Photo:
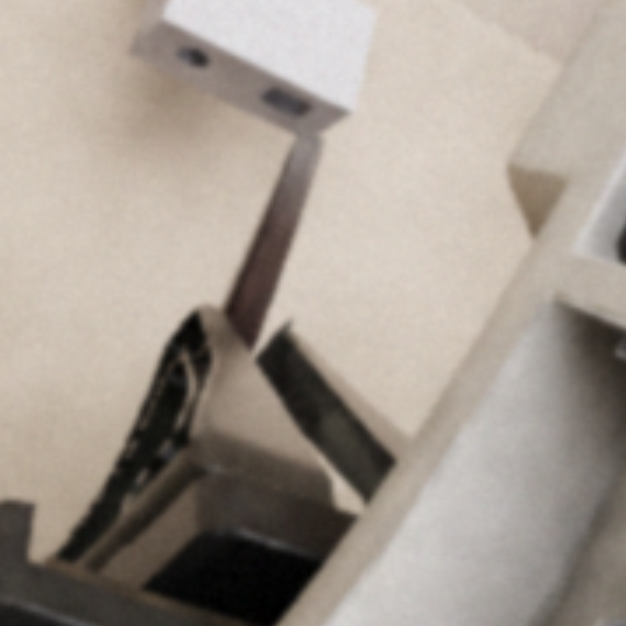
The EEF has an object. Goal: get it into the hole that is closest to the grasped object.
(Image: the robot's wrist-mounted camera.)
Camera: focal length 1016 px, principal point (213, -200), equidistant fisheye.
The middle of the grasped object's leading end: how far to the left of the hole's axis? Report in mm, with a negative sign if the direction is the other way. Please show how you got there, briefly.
Leading end at (312, 133), hole at (286, 102)
Gap along the axis ≈ 6.4 mm
Pushed straight in, it lands at (319, 106)
Its miss has a component of 33.4 px to the right
Scale that way ≈ 4.9 px/mm
Offset = 33.4 / 4.9 = 6.8 mm
Answer: -6.8
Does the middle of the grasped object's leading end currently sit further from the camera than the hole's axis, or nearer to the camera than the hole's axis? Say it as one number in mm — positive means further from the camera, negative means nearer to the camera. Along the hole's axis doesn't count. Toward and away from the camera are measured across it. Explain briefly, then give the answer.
Leading end at (312, 133), hole at (286, 102)
Gap along the axis ≈ 6.4 mm
Pushed straight in, it lands at (319, 106)
Its miss has a component of 4.3 px nearer to the camera
Scale that way ≈ 2.37 px/mm
Offset = 4.3 / 2.37 = 1.8 mm
Answer: -1.8
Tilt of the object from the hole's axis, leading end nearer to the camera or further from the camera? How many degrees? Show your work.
If it were straight, the object would be seen about 62° from end-on
It's seen about 75° from end-on
Its back end leans 75 - 62 = 13° further from the camera, so its leading end points nearer to the camera
Answer: nearer, 13 degrees
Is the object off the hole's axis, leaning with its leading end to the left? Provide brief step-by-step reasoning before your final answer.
Leading end at (312, 133)
30 mm back along its center line: (259, 272)
If it were straight, that would be at (275, 269)
The difference has a component of 14.5 px to the left
At about 5.32 px/mm, that's 14.5 / 5.32 = 2.7 mm
Its back end leans asin(2.7 / 30) = 5° that way, so its leading end points to the right
Answer: no
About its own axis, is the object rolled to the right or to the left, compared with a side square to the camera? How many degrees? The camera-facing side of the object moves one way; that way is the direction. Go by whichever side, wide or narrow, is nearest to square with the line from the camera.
Can't tell exactly from this view: probably between 3 degrees left and 47 degrees right. I'd look again from closer, or from another side.
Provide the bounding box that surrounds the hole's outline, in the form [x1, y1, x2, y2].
[256, 86, 316, 118]
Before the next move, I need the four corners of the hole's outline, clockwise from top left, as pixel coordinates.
(256, 99), (273, 86), (316, 106), (297, 118)
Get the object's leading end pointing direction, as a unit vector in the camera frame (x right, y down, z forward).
[0.37, -0.78, 0.51]
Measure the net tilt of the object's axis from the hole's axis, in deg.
14 degrees
